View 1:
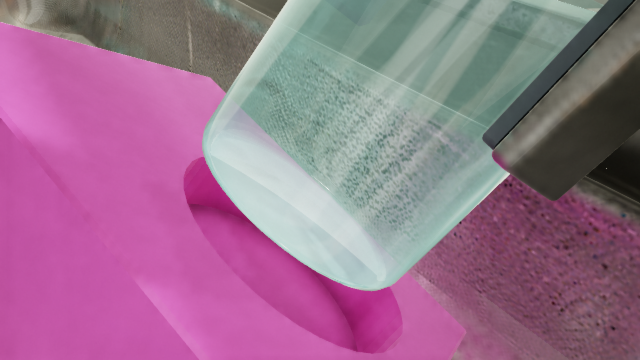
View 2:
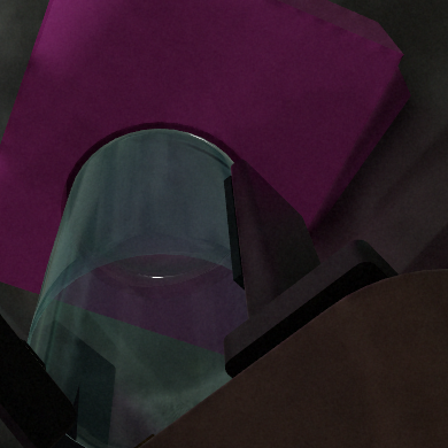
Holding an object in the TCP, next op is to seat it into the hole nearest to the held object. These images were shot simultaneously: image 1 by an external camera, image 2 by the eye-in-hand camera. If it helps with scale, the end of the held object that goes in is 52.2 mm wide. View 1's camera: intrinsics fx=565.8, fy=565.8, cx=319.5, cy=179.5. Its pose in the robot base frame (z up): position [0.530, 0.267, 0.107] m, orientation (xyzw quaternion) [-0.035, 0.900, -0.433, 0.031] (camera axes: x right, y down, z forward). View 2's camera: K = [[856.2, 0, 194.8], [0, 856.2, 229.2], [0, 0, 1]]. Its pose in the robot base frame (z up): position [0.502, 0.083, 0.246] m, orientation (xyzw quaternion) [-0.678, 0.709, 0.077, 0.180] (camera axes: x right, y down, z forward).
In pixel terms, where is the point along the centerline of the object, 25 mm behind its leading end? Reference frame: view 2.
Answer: (160, 254)

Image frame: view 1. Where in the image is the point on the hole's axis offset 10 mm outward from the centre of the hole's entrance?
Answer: (328, 211)

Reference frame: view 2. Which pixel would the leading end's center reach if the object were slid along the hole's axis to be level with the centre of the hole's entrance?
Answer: (160, 198)

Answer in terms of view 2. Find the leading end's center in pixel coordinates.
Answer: (160, 208)

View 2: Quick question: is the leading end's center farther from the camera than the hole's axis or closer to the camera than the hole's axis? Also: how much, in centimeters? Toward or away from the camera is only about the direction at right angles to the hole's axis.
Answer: 0.6 cm closer

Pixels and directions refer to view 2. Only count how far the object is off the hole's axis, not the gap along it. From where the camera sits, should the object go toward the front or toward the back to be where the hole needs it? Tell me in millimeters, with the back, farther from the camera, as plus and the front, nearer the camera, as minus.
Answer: +6 mm

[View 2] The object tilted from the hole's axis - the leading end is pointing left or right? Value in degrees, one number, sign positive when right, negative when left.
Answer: -1

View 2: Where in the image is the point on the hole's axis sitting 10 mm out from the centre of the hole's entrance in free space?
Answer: (160, 231)

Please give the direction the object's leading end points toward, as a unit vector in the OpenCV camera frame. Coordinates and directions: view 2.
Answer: [-0.04, -0.49, 0.87]

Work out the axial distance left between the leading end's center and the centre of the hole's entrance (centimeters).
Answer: 0.7

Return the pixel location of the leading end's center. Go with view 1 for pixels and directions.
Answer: (298, 206)

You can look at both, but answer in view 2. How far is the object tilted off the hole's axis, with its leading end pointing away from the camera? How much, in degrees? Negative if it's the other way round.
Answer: 0

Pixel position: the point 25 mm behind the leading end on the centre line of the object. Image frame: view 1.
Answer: (373, 116)

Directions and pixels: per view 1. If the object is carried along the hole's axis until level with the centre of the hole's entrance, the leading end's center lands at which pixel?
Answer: (279, 229)

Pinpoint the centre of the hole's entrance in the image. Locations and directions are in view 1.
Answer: (299, 244)

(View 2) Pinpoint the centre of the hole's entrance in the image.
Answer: (160, 215)

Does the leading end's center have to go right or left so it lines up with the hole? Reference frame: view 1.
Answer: Right
